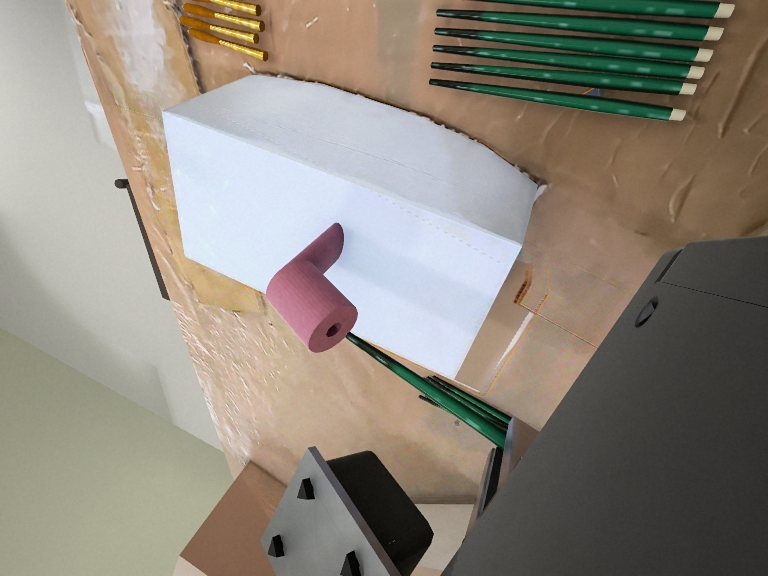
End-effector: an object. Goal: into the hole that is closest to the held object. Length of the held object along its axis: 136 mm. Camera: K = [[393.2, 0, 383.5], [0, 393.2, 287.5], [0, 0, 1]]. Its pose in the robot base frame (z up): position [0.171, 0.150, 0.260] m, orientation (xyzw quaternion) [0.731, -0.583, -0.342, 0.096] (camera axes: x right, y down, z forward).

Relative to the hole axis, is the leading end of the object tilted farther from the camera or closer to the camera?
Closer

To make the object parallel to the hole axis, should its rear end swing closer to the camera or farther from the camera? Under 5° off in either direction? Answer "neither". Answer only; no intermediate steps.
Closer

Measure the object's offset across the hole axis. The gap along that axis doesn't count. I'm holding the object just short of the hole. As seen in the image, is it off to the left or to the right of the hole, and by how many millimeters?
To the right, 3 mm

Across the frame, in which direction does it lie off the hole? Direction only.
right

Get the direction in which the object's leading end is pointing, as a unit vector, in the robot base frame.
[0.13, 0.98, -0.18]

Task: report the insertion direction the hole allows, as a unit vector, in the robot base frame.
[0.15, 0.90, -0.40]

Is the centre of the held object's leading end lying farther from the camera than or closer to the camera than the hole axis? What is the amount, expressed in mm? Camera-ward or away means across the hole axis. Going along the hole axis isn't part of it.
3 mm closer

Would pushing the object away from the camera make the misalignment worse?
No

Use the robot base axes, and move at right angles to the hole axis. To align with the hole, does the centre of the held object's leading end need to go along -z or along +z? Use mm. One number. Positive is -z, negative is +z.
-1

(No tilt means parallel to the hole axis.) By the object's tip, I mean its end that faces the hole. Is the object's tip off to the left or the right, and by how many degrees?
The left, 12°

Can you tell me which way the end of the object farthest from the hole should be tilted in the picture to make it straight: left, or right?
Left
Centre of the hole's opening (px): [334, 329]
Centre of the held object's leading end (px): [346, 333]
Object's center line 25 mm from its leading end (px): [391, 364]
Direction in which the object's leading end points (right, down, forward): [-0.82, -0.49, 0.30]
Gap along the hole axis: 7 mm
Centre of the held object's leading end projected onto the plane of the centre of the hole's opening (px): [336, 323]
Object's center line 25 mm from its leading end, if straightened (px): [382, 373]
